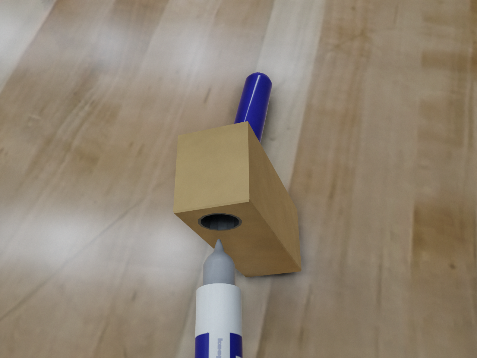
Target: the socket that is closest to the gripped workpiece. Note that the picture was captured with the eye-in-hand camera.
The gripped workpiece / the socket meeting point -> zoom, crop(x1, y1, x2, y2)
crop(130, 160, 320, 350)
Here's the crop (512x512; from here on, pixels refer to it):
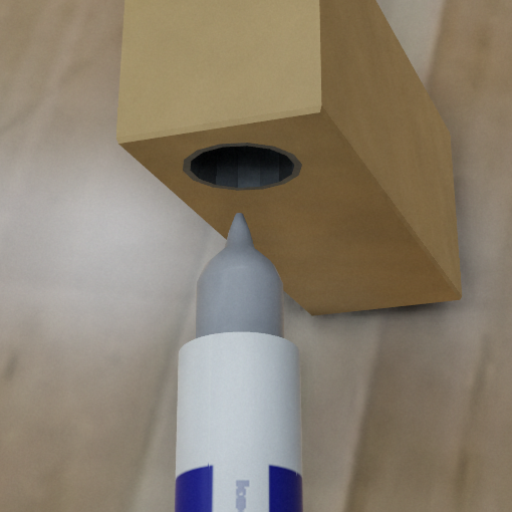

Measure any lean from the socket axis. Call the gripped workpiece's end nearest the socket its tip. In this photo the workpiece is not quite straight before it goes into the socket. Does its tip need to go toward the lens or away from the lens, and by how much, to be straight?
Toward the lens, 5°

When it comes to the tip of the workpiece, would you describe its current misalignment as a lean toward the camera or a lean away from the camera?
Away

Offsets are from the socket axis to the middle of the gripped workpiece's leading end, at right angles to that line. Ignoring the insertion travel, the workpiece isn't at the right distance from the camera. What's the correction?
Bring it closer to the camera.

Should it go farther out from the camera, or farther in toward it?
Farther in toward the camera, 3 mm.

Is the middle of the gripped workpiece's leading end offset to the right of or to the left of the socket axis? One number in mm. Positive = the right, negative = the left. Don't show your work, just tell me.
0
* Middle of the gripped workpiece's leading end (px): (239, 214)
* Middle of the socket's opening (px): (242, 167)
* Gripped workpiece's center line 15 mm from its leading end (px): (239, 355)
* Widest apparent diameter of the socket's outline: 104 px
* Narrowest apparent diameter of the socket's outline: 41 px
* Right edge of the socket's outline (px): (294, 167)
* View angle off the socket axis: 67 degrees
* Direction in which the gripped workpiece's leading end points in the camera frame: [-0.02, -0.84, 0.55]
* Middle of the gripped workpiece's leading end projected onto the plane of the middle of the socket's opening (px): (239, 180)
